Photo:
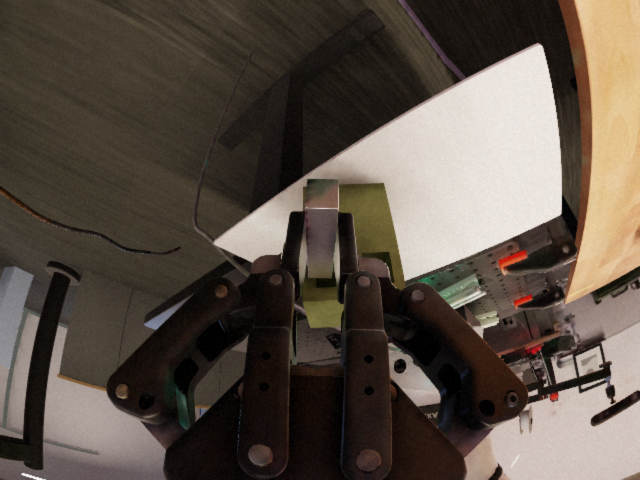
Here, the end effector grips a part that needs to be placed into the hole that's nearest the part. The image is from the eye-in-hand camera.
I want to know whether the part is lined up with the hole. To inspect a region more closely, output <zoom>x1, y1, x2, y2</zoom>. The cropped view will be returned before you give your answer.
<zoom>260, 200, 390, 330</zoom>
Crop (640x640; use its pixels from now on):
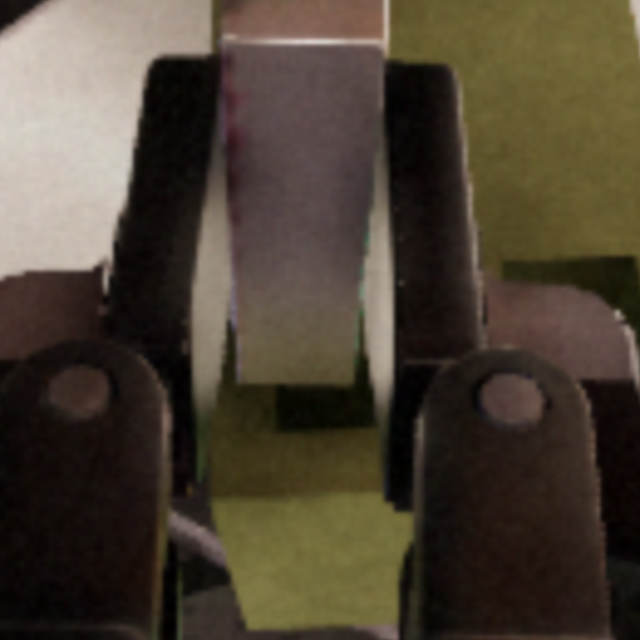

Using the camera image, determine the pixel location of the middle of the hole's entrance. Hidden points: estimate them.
(334, 347)

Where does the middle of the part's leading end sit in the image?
(297, 321)

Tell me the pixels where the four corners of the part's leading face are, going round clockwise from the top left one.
(245, 257), (355, 261), (353, 389), (236, 385)

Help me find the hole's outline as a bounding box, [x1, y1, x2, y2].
[259, 267, 413, 433]

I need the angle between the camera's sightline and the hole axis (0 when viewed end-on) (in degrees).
27°

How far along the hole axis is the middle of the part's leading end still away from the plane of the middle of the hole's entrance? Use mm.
3.5 mm

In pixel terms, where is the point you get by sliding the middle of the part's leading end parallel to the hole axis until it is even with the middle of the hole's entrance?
(299, 336)

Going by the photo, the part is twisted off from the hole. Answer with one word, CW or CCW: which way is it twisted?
CW

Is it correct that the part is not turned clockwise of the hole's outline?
No

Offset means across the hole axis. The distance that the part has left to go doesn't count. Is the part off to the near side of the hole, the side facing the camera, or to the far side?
far

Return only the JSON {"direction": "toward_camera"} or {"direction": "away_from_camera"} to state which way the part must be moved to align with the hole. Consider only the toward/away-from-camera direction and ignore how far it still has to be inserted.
{"direction": "toward_camera"}

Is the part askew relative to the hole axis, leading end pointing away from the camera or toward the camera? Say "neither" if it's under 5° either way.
neither

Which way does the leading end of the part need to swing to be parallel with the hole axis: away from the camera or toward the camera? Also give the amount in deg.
Away, 1°
